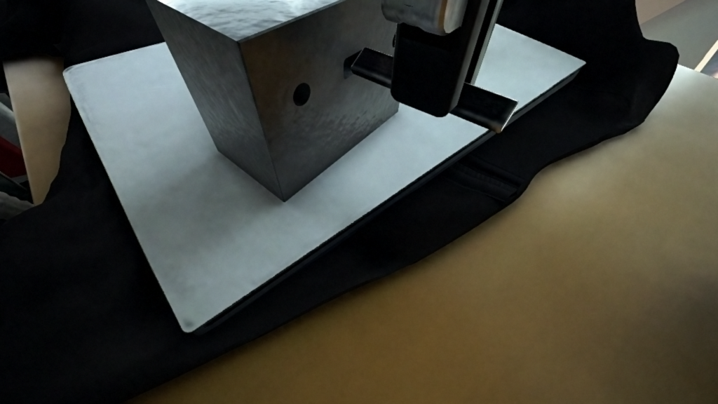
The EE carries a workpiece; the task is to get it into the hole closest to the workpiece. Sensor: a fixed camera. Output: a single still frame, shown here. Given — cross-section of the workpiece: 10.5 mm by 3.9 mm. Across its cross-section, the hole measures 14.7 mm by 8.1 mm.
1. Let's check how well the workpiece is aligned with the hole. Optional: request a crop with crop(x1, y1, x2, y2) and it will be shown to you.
crop(320, 0, 420, 100)
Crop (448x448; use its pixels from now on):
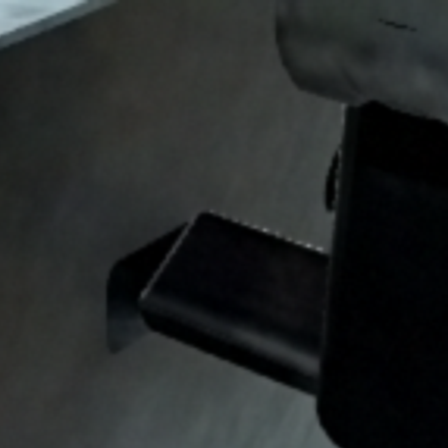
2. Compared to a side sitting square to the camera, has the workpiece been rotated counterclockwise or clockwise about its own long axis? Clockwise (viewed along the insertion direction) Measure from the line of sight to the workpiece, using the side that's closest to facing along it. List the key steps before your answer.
Across its leading end, its midline runs from (138, 317) to (205, 217)
Square to the camera, that would run from (152, 331) to (192, 201)
So it's rolled about 30° clockwise
Answer: clockwise
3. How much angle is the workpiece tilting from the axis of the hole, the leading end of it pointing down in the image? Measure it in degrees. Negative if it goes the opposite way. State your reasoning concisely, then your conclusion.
Leading end at (171, 267)
10 mm back along its center line: (266, 304)
If it were straight, that would be at (265, 309)
The difference has a component of 5.3 px up in the image
At about 13.32 px/mm, that's 5.3 / 13.32 = 0.4 mm
Its back end leans asin(0.4 / 10) = 2° that way, so its leading end points down in the image
Answer: 2
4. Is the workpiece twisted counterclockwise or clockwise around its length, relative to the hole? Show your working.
Across its leading end, its midline runs from (138, 317) to (205, 217)
Matched to the hole, that would run from (132, 290) to (209, 245)
So it's rolled about 29° counterclockwise
Answer: counterclockwise
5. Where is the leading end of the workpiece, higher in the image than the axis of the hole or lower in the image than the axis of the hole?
higher
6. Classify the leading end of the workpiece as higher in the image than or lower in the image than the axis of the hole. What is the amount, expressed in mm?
1.4 mm higher
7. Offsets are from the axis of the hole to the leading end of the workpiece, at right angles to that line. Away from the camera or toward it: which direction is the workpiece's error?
Toward the camera.
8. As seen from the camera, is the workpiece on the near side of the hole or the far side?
near
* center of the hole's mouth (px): (161, 282)
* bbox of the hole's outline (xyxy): [106, 206, 215, 359]
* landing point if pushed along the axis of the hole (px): (154, 260)
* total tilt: 2°
